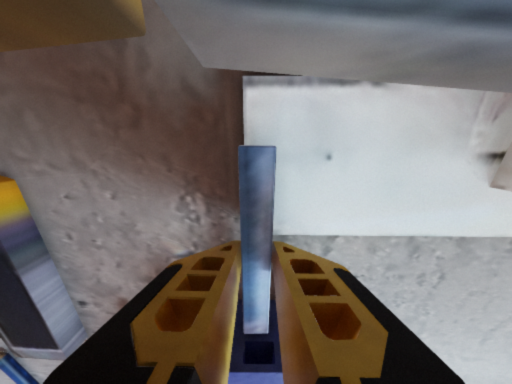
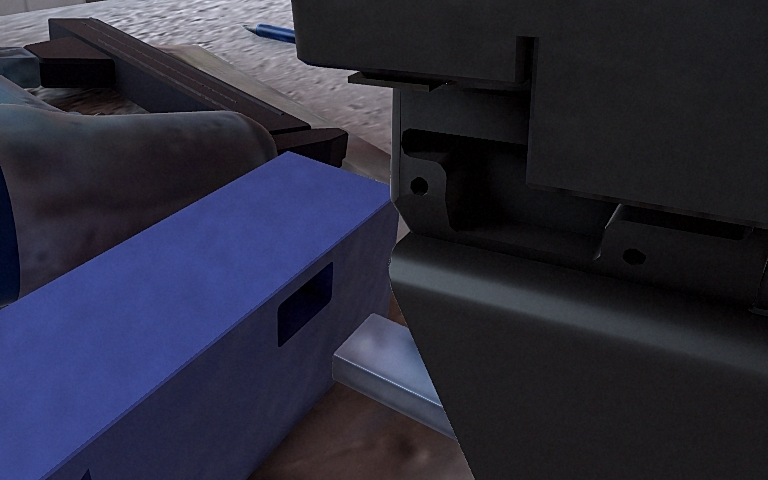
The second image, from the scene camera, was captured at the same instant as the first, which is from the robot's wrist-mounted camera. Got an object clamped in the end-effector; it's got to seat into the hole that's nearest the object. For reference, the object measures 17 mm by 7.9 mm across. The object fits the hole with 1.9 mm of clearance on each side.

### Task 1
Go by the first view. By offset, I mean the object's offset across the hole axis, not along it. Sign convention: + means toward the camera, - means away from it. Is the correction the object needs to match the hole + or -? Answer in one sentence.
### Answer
The correction is +.
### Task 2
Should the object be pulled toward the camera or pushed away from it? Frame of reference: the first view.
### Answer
pulled
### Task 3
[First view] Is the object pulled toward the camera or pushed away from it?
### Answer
pushed
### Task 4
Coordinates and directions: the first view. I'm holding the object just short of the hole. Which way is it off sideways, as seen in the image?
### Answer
Left.
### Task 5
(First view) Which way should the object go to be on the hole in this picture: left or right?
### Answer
right
